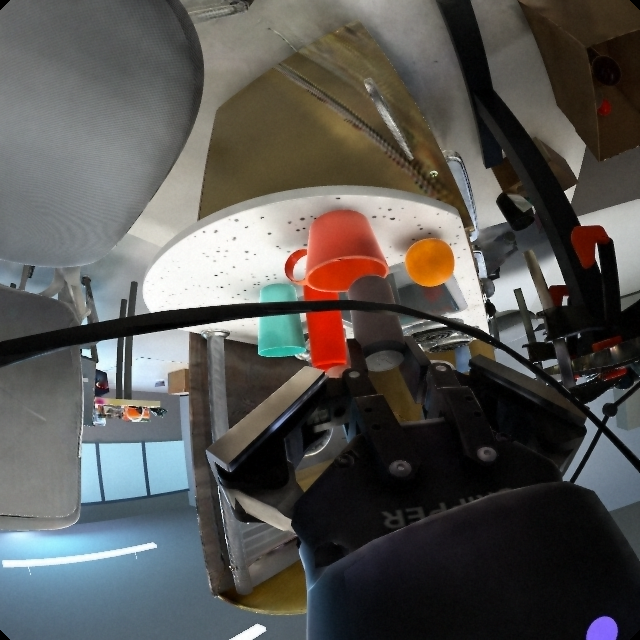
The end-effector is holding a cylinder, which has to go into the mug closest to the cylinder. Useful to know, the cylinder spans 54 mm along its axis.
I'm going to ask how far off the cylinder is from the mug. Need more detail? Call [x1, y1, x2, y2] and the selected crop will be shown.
[220, 190, 450, 420]
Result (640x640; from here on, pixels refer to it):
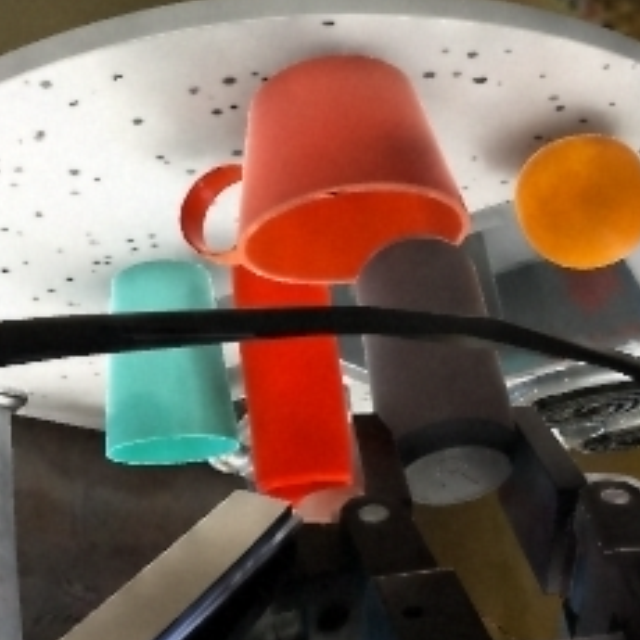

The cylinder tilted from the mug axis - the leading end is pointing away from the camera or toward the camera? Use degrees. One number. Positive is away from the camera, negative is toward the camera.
21

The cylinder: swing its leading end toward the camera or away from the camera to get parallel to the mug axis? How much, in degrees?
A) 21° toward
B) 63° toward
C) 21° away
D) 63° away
A

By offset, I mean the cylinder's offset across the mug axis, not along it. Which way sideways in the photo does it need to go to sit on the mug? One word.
left

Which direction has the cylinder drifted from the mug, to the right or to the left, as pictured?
It has drifted to the right.

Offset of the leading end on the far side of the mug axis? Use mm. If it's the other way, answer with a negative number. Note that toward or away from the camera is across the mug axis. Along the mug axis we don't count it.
-10.7

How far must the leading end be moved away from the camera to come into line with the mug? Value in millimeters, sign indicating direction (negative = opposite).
10.7
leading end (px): (413, 270)
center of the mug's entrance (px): (354, 240)
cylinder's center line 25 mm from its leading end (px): (431, 356)
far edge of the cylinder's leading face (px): (418, 305)
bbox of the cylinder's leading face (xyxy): [360, 231, 466, 306]
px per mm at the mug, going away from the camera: 1.7
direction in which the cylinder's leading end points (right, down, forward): [-0.05, -0.79, 0.61]
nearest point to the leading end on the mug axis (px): (362, 294)
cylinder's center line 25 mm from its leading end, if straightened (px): (430, 375)
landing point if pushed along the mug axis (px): (403, 214)
